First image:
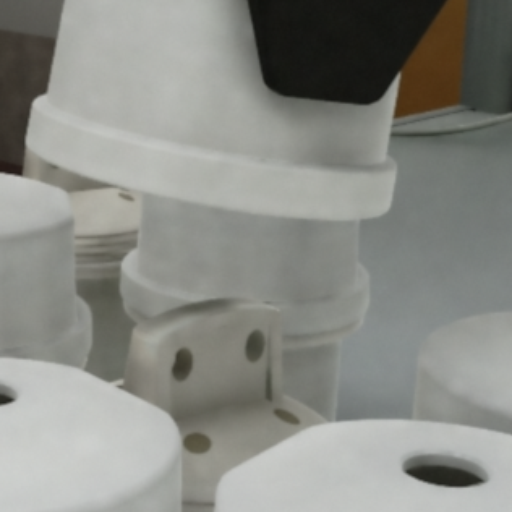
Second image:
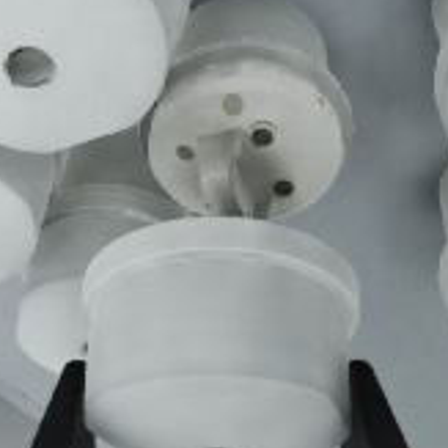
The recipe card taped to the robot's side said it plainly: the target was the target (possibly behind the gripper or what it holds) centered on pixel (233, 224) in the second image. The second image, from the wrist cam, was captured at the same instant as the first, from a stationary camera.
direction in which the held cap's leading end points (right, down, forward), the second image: [-0.01, -0.89, 0.45]
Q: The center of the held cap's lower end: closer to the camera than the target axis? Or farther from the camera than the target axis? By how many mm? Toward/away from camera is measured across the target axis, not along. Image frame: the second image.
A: 2.2 mm closer
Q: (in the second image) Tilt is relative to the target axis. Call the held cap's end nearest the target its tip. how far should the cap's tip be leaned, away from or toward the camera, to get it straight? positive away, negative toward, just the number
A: +9°
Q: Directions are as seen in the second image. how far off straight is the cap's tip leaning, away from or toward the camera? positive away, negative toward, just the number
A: -9°
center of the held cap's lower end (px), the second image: (220, 295)
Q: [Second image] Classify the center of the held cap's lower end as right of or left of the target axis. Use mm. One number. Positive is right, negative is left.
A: -2.1
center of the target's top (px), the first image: (209, 306)
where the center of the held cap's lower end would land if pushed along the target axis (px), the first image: (199, 311)
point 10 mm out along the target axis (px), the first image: (212, 239)
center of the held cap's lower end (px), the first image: (205, 173)
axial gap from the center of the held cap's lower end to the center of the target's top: 20.3 mm
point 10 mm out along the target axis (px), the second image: (232, 261)
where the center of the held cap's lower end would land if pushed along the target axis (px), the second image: (223, 216)
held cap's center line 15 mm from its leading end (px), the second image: (219, 369)
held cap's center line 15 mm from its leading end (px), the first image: (224, 66)
